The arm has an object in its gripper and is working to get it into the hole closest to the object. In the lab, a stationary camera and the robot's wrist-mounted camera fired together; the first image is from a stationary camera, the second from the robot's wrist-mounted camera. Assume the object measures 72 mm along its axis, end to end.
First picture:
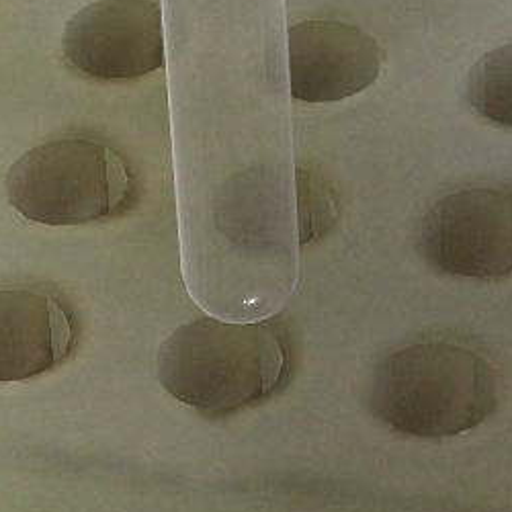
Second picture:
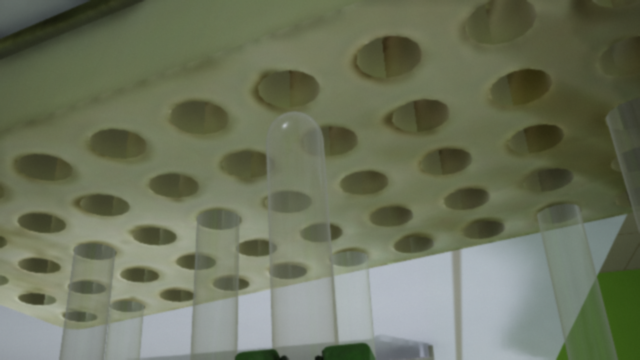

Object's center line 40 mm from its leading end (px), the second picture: [303, 307]

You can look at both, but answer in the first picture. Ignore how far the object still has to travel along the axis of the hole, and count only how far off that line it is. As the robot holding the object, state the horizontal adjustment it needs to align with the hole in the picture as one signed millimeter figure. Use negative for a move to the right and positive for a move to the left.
+3 mm

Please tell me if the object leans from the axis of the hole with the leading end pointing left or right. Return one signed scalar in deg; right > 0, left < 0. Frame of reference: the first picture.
0
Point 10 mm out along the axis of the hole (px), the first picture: [213, 289]

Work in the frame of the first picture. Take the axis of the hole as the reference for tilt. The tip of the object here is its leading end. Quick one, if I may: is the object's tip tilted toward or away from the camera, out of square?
Toward

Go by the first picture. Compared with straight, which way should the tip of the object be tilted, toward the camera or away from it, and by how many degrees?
Away from the camera, 2°
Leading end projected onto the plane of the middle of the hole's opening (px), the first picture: [244, 329]
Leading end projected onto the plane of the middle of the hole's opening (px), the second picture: [293, 103]
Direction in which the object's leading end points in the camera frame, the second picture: [-0.06, -0.88, 0.46]
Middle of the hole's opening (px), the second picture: [289, 89]
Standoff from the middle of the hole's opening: 3 mm
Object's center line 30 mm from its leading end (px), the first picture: [228, 74]

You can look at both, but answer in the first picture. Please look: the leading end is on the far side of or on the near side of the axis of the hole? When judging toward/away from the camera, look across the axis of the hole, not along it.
Far side

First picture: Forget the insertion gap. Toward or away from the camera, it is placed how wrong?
Too far away from the camera
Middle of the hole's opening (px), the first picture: [218, 362]
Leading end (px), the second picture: [293, 116]
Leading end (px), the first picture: [243, 308]
